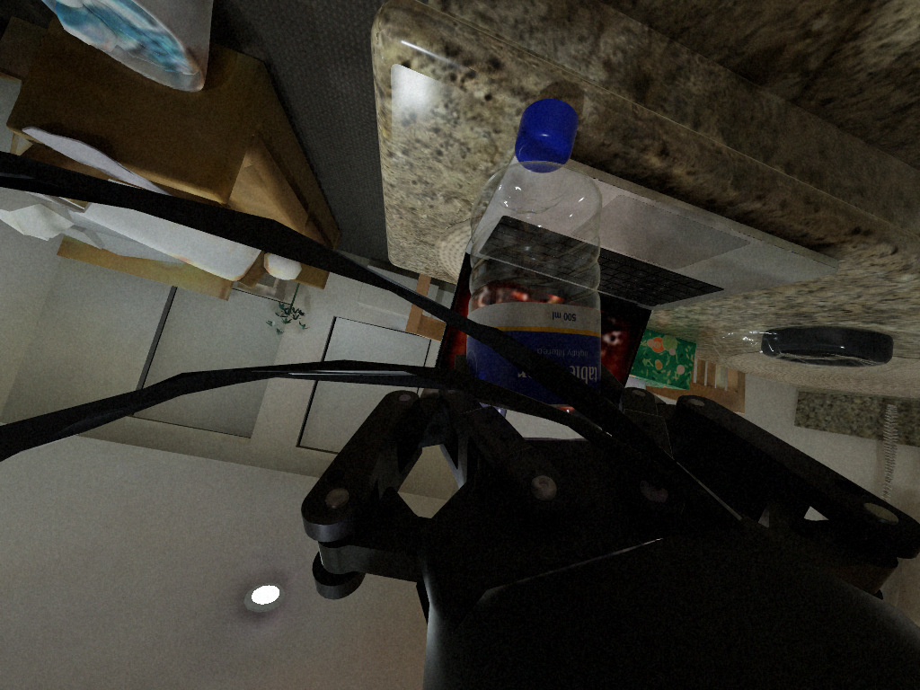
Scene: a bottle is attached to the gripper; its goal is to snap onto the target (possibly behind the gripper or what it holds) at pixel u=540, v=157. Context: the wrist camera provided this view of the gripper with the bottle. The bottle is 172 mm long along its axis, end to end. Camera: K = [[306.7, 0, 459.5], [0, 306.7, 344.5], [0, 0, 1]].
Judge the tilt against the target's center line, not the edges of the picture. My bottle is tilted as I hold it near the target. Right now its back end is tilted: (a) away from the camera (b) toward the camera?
a
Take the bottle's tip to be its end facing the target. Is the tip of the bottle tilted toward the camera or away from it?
toward
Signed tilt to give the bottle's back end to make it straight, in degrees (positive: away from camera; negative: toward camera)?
-2.3°
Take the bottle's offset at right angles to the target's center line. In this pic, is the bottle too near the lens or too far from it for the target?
Too near
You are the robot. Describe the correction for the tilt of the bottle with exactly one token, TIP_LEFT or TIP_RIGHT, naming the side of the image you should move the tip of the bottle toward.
TIP_RIGHT
